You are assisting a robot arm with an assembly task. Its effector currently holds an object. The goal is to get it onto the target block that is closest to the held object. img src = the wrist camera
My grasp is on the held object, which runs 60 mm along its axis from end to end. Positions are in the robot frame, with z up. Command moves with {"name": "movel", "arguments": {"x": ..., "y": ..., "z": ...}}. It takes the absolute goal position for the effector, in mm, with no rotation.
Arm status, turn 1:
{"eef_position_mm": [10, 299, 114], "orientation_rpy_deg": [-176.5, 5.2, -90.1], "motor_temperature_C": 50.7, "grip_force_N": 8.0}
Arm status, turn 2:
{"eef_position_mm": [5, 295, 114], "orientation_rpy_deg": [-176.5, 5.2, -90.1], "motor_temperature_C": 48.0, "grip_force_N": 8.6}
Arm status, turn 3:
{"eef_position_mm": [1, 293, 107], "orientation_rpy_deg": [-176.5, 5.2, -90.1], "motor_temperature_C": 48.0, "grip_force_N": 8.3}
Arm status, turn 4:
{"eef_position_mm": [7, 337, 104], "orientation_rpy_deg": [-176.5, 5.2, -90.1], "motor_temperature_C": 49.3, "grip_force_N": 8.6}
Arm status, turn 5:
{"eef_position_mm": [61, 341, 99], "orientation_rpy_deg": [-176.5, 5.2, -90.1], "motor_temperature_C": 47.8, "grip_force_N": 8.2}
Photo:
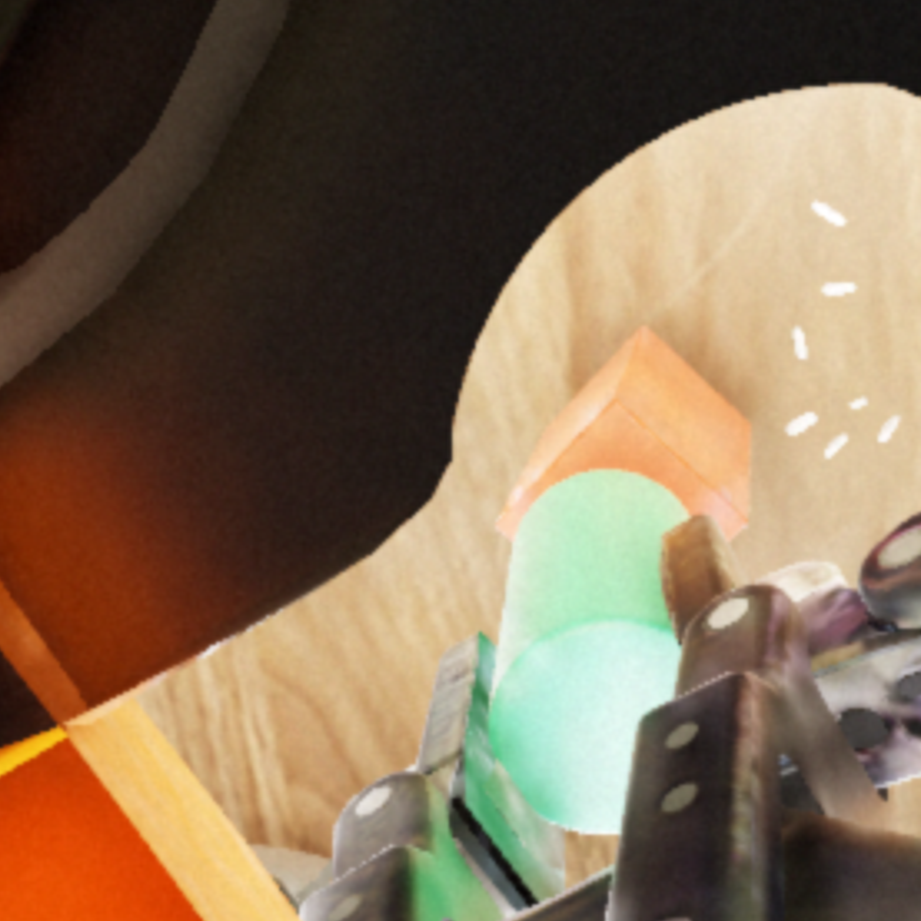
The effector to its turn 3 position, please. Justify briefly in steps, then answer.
Now at [61, 341, 99]
Move by [-60, -48, 8]
x: 61 - 60 = 1
y: 341 - 48 = 293
z: 99 + 8 = 107
So: {"name": "movel", "arguments": {"x": 1, "y": 293, "z": 107}}

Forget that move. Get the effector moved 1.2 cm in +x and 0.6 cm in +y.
{"name": "movel", "arguments": {"x": 73, "y": 347, "z": 99}}
